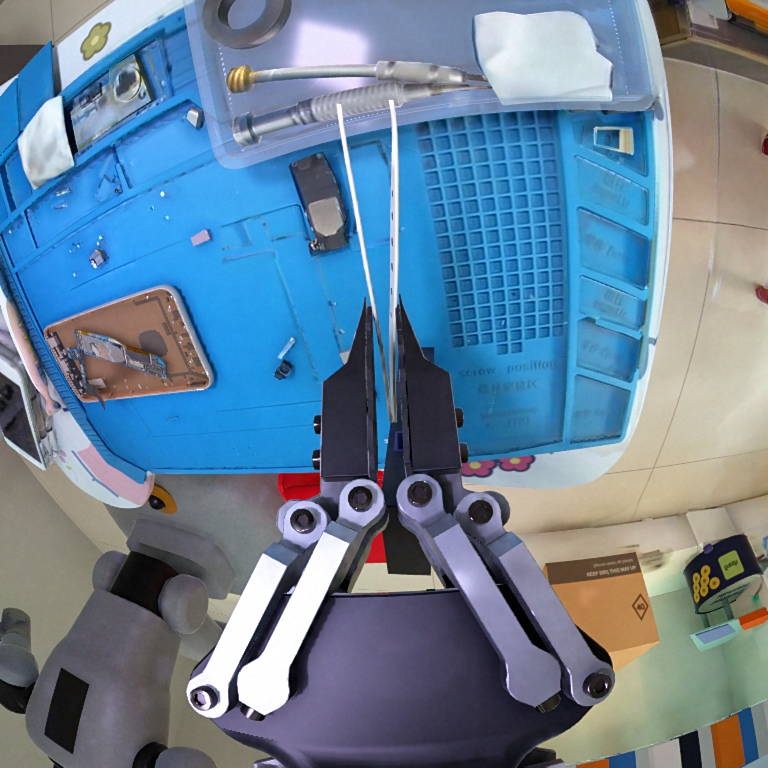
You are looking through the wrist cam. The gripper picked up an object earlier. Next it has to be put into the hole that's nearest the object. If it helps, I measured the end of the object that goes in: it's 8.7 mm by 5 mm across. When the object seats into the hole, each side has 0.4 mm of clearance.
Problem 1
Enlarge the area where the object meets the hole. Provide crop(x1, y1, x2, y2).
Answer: crop(310, 350, 460, 500)
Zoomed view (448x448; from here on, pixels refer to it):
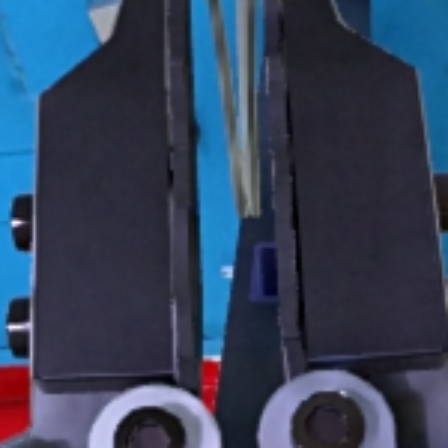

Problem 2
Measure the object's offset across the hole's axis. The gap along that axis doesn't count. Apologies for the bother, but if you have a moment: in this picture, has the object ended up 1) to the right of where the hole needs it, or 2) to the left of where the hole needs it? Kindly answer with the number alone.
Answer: 2

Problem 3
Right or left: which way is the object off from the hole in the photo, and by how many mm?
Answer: Left, 4 mm

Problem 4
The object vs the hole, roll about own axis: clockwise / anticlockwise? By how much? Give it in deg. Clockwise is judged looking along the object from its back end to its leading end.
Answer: anticlockwise, 12 degrees

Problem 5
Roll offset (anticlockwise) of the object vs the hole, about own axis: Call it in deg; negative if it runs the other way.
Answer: 12

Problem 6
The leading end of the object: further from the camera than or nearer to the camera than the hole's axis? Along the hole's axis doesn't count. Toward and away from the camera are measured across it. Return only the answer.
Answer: further

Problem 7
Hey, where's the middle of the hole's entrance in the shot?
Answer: (278, 271)

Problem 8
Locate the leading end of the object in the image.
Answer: (245, 199)

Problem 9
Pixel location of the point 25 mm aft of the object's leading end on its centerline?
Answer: (233, 31)

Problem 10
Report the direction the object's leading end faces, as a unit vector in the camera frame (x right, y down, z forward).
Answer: [0.07, 0.83, 0.56]

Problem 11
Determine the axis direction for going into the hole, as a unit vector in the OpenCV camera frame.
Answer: [0.07, 0.82, 0.57]

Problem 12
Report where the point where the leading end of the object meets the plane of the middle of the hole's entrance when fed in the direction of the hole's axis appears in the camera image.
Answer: (250, 266)
